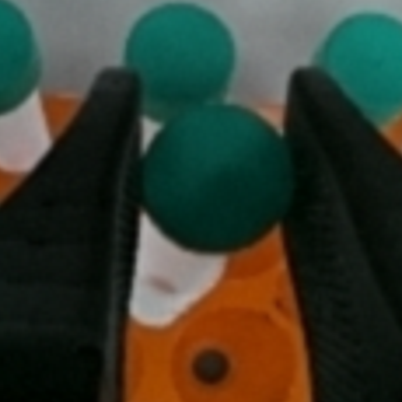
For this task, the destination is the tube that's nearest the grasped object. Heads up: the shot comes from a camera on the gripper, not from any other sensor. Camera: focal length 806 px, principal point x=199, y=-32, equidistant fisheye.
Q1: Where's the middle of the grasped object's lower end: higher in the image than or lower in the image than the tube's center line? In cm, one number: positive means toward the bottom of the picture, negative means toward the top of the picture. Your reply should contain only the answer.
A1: -0.70

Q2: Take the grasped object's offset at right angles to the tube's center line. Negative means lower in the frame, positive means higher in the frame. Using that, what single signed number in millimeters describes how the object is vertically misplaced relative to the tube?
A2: +7.0 mm

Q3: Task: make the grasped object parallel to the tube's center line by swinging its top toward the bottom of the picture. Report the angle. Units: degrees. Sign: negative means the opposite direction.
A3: -10

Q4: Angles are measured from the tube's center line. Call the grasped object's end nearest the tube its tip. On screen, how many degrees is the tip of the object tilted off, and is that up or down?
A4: 10°, up

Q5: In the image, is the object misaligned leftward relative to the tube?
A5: No

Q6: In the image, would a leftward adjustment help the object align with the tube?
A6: Yes

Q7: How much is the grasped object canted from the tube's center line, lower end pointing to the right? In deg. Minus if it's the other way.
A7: 4
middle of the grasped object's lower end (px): x=214, y=181
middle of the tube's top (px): x=176, y=251
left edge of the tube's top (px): x=125, y=249
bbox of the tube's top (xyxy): [126, 203, 226, 300]
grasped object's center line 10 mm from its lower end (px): x=218, y=177

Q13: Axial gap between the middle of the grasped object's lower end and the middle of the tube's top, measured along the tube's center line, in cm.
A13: Unclear when looking along the axis: probably 1.80 to 3.30 cm. A side view would help.
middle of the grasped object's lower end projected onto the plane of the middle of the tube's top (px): x=199, y=210
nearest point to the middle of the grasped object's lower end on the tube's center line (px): x=187, y=230
